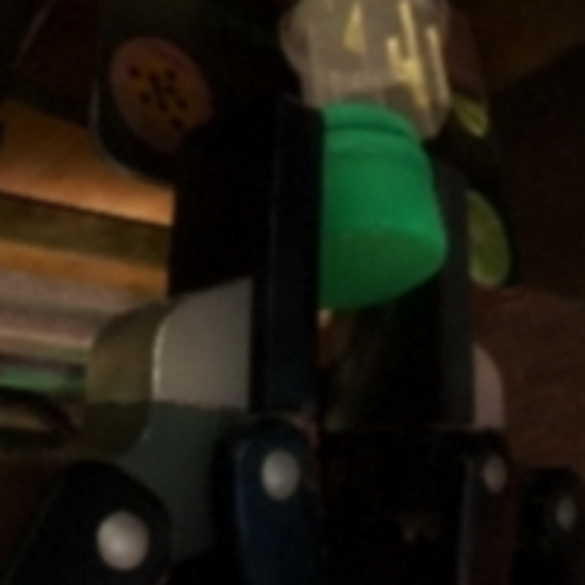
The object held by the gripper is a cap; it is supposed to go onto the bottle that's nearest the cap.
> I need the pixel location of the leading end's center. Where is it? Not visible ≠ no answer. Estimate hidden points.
(330, 157)
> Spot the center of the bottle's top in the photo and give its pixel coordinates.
(379, 119)
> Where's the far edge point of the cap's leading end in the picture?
(338, 201)
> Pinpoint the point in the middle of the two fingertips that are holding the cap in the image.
(328, 151)
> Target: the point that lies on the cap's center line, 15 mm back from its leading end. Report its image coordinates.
(349, 253)
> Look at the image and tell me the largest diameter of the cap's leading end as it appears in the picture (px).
179 px
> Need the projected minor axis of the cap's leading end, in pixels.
97 px
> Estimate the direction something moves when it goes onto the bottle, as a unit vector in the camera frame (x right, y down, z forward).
[-0.13, -0.86, 0.49]
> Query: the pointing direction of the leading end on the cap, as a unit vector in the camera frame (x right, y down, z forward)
[-0.19, -0.82, 0.53]
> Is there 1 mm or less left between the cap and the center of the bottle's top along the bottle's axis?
No
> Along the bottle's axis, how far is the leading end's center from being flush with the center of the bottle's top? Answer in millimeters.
5.3 mm
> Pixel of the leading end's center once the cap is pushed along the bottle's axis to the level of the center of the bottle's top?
(326, 125)
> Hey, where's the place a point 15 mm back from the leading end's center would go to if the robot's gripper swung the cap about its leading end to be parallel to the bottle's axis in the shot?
(342, 256)
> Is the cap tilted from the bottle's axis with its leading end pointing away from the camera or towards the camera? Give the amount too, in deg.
Away, 3°
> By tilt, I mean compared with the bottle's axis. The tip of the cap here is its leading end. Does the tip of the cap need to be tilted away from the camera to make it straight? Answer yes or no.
no
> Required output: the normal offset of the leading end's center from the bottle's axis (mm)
7.5 mm
